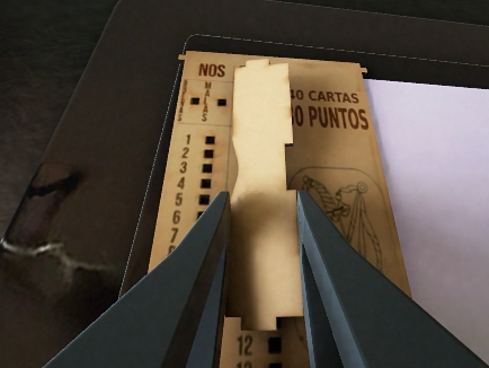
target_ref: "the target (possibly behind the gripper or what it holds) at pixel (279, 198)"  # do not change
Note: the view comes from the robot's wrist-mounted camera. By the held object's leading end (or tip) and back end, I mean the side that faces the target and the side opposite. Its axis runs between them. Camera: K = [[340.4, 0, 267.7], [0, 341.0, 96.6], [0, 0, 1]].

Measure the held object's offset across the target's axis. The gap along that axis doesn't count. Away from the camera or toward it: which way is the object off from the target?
away

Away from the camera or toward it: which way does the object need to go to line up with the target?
toward

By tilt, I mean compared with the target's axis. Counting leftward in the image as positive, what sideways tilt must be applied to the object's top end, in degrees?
-11°

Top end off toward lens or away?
toward

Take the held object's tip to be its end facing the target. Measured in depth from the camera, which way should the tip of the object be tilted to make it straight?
Toward the camera

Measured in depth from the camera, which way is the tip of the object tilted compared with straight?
Away from the camera

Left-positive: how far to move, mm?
-8.2 mm
